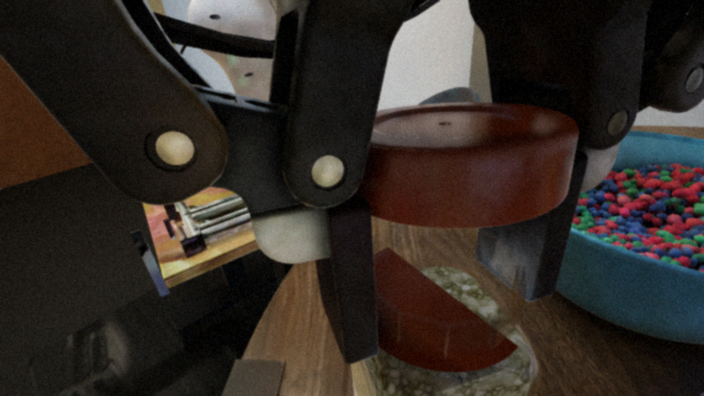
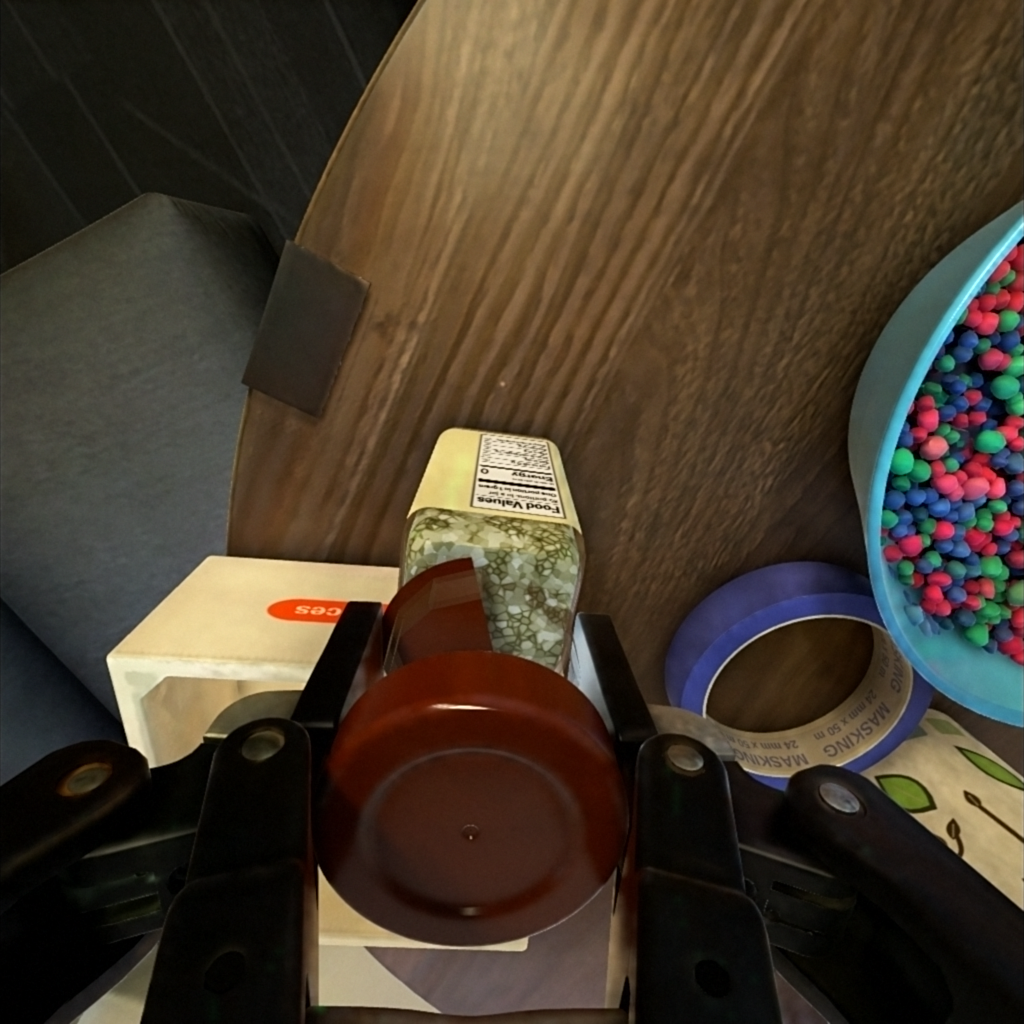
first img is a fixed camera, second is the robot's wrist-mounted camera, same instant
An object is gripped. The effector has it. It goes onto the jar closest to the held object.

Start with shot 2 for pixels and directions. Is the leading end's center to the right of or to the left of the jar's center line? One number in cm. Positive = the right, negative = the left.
-0.04

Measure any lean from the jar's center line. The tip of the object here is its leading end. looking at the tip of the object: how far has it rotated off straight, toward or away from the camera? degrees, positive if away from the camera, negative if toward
+6°

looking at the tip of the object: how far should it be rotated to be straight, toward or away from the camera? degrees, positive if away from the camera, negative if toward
-6°

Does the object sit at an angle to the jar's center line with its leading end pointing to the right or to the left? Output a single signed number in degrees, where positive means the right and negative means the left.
-1
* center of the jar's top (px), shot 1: (438, 261)
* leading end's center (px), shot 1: (443, 177)
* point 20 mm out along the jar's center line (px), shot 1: (445, 188)
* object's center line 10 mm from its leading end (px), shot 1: (444, 130)
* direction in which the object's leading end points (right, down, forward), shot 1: [0.08, 0.92, 0.39]
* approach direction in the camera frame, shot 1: [0.06, 0.87, 0.49]
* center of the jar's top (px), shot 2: (481, 678)
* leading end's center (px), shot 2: (473, 772)
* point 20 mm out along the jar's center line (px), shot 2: (476, 761)
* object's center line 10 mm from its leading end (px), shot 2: (471, 825)
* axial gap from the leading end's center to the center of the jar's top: 2.24 cm
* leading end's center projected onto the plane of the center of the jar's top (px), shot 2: (478, 677)
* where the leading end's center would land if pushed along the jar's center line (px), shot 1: (436, 261)
